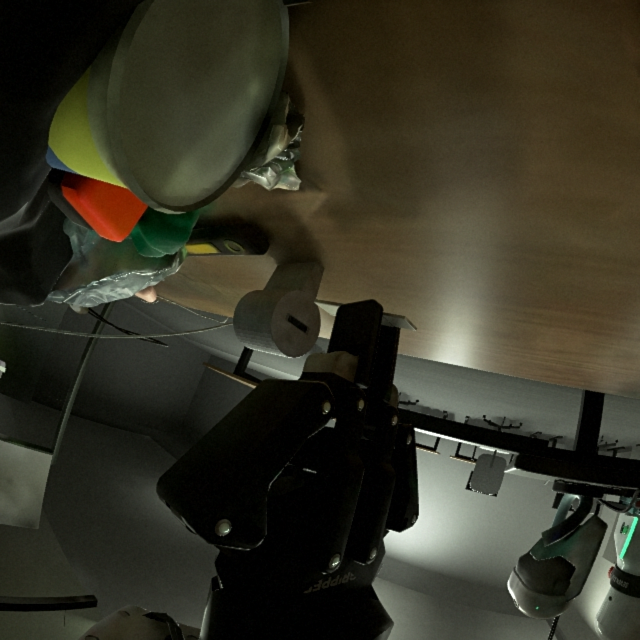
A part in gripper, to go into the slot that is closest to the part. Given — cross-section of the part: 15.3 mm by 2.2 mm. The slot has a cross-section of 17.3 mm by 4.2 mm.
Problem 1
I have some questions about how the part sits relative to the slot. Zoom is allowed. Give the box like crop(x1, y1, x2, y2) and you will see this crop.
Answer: crop(210, 180, 420, 390)
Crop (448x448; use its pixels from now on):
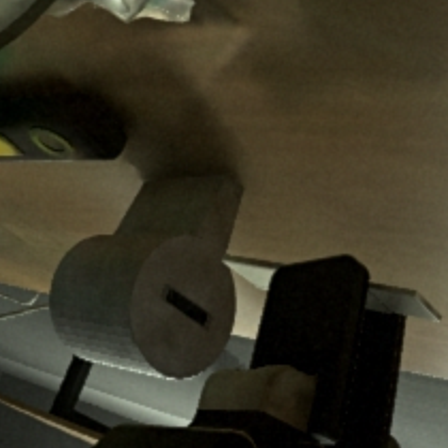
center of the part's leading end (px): (241, 271)
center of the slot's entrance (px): (187, 307)
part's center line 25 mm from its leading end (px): (314, 285)
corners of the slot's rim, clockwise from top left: (170, 287), (208, 313), (203, 326), (164, 300)
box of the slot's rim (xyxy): [164, 287, 208, 326]
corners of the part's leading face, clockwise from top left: (223, 252), (261, 281), (257, 288), (219, 260)
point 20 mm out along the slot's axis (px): (239, 313)
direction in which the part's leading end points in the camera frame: [-0.65, -0.16, 0.75]
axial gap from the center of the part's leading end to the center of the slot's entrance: 2.5 cm
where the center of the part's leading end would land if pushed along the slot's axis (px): (173, 267)

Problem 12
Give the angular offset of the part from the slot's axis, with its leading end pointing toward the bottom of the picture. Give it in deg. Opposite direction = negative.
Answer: -5.6

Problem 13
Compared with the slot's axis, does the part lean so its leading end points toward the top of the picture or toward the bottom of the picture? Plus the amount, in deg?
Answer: 5.6 degrees up

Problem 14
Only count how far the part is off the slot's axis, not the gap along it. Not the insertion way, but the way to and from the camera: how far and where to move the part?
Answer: 6 mm farther from the camera

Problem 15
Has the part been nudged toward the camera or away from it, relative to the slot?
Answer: Toward it

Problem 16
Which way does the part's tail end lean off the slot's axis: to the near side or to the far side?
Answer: near side

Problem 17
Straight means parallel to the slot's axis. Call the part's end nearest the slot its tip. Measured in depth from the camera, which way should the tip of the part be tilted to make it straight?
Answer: Toward the camera
